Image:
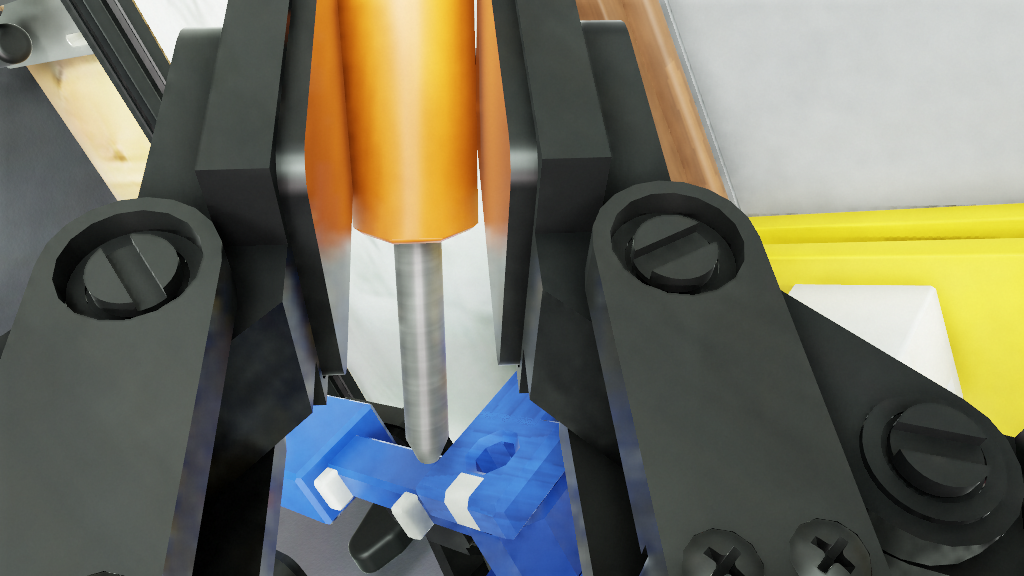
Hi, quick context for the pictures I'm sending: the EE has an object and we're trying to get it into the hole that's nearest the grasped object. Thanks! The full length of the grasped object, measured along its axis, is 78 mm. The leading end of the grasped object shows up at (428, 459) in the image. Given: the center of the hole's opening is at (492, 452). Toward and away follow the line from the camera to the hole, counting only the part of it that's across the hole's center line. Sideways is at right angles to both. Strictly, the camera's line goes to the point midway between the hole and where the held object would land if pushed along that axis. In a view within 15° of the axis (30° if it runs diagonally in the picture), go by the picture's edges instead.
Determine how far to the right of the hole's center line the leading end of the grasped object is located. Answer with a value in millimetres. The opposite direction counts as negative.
-8.4
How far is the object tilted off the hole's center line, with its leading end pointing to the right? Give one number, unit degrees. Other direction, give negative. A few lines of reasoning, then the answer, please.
Leading end at (428, 459)
50 mm back along its center line: (410, 105)
If it were straight, that would be at (236, 149)
The difference has a component of 171.5 px to the right
At about 8.63 px/mm, that's 171.5 / 8.63 = 19.9 mm
Its tail end leans asin(19.9 / 50) = 23° that way, so its leading end points to the left
=> -23
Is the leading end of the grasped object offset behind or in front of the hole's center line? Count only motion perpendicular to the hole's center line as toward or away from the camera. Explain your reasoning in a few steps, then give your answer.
Leading end at (428, 459), hole at (492, 452)
Gap along the axis ≈ 8.2 mm
Pushed straight in, it lands at (453, 499)
Its miss has a component of 19.9 px toward the viewer
Scale that way ≈ 3.96 px/mm
Offset = 19.9 / 3.96 = 5.0 mm
=> In front
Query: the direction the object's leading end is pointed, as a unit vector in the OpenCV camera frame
[0.00, 0.91, 0.42]
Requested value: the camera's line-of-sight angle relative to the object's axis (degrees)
54°
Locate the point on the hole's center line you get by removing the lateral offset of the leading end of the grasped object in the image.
(469, 411)
